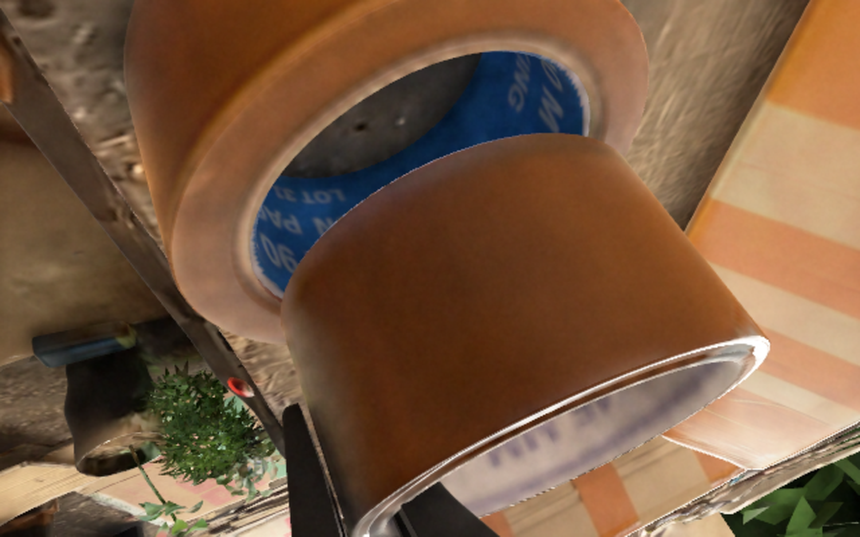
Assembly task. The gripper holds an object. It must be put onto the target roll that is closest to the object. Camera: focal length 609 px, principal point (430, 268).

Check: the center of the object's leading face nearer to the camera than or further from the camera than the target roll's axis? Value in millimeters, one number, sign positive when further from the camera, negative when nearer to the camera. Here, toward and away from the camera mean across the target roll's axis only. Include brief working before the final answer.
Leading end at (463, 271), target roll at (431, 209)
Gap along the axis ≈ 7.2 mm
Pushed straight on, it lands at (450, 248)
Its miss has a component of 43.2 px further from the camera
Scale that way ≈ 2.21 px/mm
Offset = 43.2 / 2.21 = 19.5 mm
Answer: +19.5
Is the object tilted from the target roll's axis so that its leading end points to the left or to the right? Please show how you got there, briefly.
Leading end at (463, 271)
30 mm back along its center line: (518, 384)
If it were straight, that would be at (525, 381)
The difference has a component of 7.9 px to the left
At about 4.66 px/mm, that's 7.9 / 4.66 = 1.7 mm
Its rear end leans asin(1.7 / 30) = 3° that way, so its leading end points to the right
Answer: Right
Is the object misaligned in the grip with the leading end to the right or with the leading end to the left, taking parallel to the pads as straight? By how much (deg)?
4° right
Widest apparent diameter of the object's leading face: 381 px
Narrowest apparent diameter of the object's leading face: 181 px
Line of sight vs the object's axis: 63°
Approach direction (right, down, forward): [-0.42, -0.78, 0.47]
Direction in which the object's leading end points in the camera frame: [-0.36, -0.80, 0.48]
